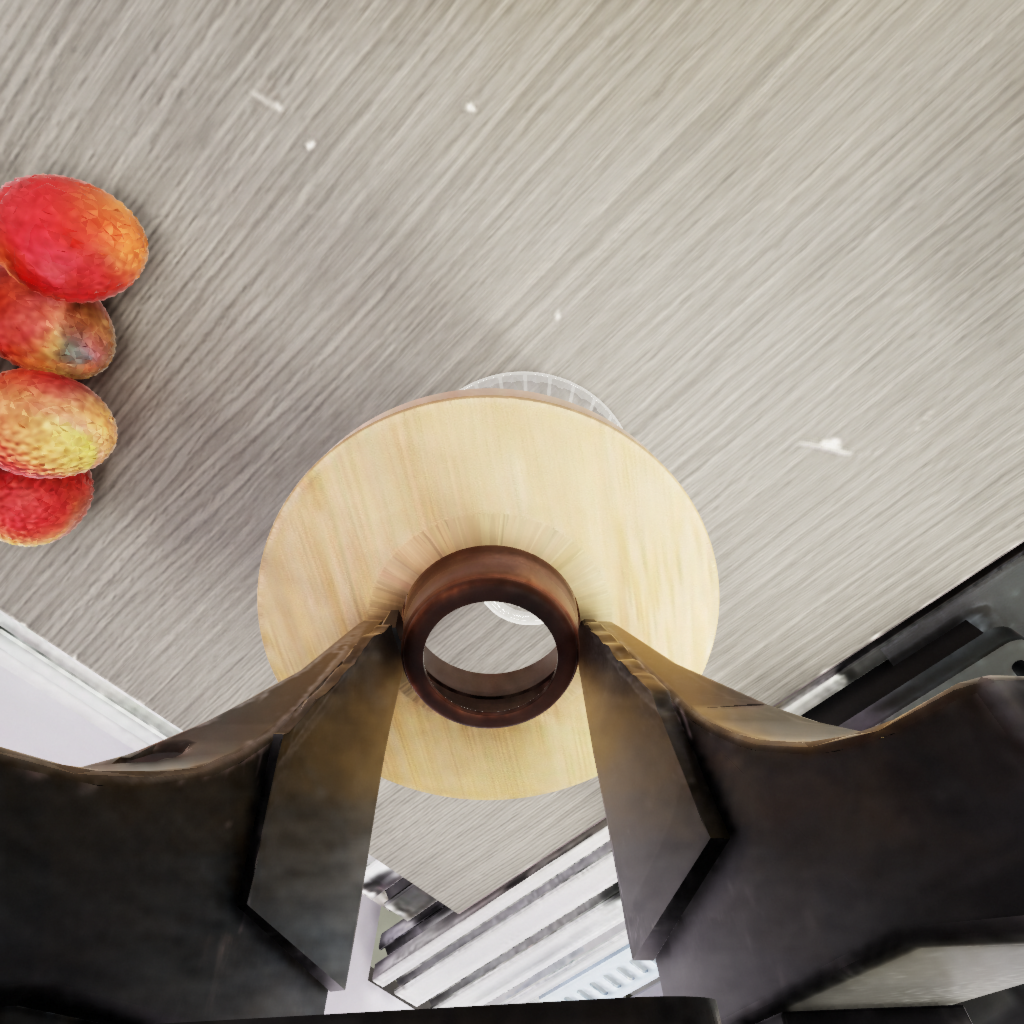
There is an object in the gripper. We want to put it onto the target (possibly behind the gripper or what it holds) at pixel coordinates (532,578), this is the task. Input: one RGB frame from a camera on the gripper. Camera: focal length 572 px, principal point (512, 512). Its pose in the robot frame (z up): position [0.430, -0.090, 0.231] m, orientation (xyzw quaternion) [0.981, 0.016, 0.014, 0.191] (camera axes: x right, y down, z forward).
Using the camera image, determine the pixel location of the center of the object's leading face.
(491, 603)
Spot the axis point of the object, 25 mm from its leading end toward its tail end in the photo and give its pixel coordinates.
(490, 655)
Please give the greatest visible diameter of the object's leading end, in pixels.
431 px
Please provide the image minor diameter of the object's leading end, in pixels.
380 px
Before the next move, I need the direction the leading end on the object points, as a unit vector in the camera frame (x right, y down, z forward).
[-0.03, -0.35, 0.94]
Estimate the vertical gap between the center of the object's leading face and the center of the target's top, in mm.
8.7 mm
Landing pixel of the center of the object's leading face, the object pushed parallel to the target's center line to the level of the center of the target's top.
(491, 588)
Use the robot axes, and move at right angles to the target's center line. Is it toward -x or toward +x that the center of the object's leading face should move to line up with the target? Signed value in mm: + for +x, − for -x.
11.8
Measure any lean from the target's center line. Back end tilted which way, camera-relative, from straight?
Toward the camera.
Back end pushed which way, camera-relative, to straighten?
Away from the camera.
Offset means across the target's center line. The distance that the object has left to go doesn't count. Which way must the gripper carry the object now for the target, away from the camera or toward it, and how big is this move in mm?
Toward the camera, 2.6 mm.
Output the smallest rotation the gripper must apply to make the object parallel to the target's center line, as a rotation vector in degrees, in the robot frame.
[2, 0, 0]
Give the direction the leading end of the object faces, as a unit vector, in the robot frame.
[-0.01, -0.03, -1.00]
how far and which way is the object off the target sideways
12.0 mm left
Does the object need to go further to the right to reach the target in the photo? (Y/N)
Y
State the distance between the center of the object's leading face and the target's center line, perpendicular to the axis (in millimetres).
12.3 mm
